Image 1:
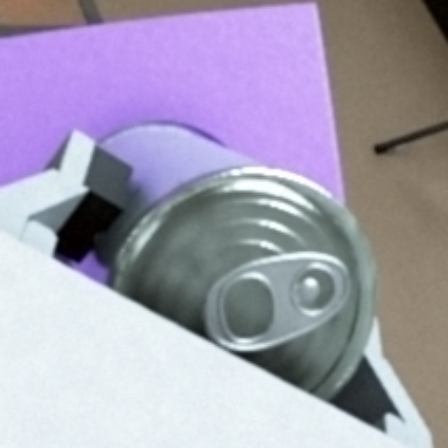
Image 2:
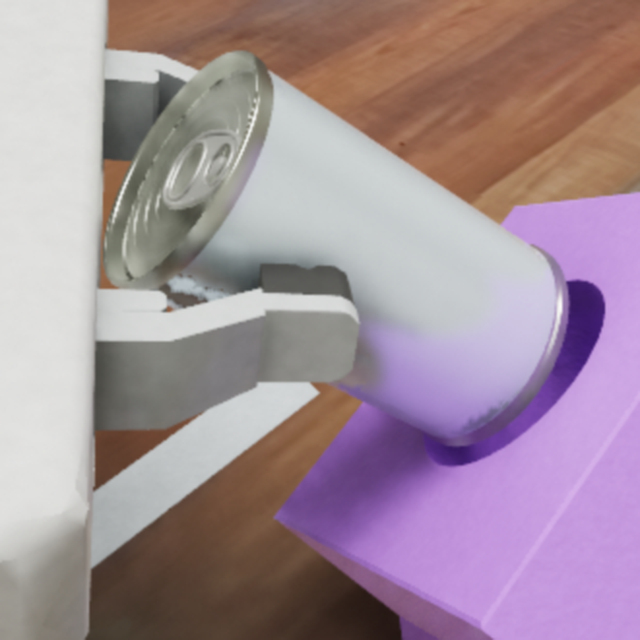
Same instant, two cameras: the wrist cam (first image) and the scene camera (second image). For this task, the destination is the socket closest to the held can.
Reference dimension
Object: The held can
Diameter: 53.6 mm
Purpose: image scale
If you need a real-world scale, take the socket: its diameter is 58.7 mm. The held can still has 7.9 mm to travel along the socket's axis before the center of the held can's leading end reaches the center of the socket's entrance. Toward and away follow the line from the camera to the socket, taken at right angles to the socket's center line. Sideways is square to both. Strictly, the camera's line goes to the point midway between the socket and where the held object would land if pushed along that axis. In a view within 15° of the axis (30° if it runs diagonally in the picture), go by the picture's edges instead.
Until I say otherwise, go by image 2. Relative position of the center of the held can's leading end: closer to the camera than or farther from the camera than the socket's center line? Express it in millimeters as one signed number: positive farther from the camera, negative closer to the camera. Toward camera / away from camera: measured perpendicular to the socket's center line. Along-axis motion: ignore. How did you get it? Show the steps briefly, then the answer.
Leading end at [488, 344], socket at [511, 369]
Gap along the axis ≈ 7.9 mm
Pushed straight in, it lands at [509, 365]
Its miss has a component of 4.4 px farther from the camera
Scale that way ≈ 1.7 px/mm
Offset = 4.4 / 1.7 = 2.6 mm
So: 2.6

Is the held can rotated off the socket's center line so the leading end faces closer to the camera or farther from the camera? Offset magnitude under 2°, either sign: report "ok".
Farther

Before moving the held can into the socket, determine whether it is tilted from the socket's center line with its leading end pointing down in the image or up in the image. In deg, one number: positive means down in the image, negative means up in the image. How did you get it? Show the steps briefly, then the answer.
Leading end at [488, 344]
50 mm back along its center line: [328, 252]
If it were straight, that would be at [343, 204]
The difference has a component of 44.1 px down in the image
At about 4.48 px/mm, that's 44.1 / 4.48 = 9.8 mm
Its rear end leans asin(9.8 / 50) = 11° that way, so its leading end points up in the image
So: -11
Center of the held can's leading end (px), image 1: [151, 215]
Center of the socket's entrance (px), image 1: [159, 219]
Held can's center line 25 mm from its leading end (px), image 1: [171, 235]
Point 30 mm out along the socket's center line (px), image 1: [162, 216]
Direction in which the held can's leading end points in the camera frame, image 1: [-0.26, -0.25, 0.93]
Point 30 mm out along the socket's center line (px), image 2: [427, 289]
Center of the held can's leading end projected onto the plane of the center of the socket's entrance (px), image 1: [151, 216]
